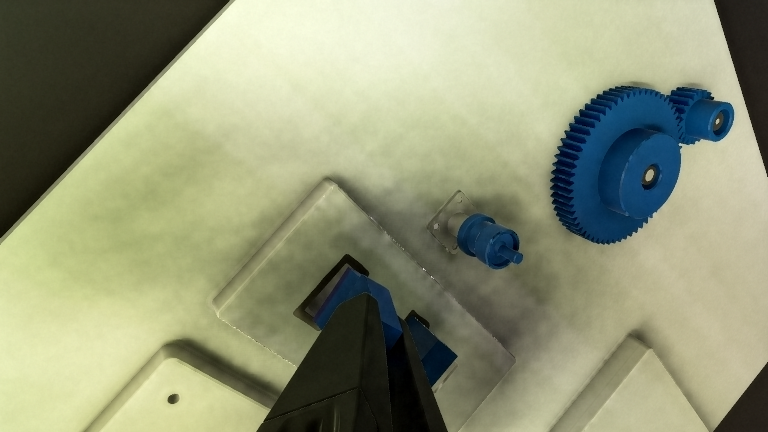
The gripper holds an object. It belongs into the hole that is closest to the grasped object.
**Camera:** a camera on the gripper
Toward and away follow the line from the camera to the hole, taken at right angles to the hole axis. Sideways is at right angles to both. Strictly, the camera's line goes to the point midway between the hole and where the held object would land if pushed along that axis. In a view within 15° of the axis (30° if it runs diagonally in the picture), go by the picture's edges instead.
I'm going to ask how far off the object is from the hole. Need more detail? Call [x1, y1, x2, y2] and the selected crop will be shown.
[280, 240, 400, 360]
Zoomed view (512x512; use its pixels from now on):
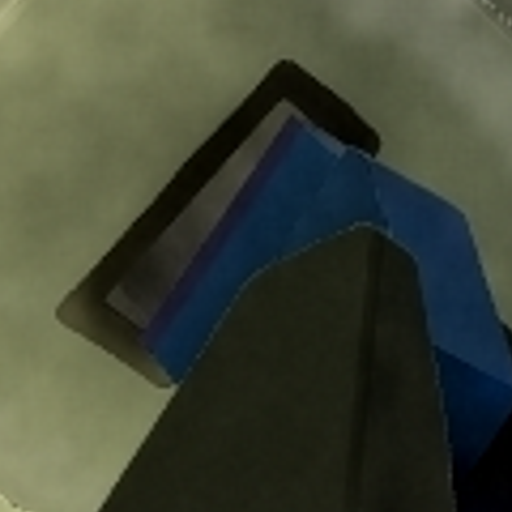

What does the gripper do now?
Roll the object 8.7° clockwise, as seen from its rear end. Shift the object 3 mm further from the camera. Then slide it straight in.

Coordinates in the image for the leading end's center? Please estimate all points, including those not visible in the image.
x=249, y=244

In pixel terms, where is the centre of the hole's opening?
x=225, y=225

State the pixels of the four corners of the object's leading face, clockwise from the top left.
x=291, y=113, x=358, y=151, x=209, y=372, x=138, y=339

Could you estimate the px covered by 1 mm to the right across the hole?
14.1

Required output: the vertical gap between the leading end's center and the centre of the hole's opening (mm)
7 mm

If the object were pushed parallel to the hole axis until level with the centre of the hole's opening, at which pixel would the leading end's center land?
x=209, y=199
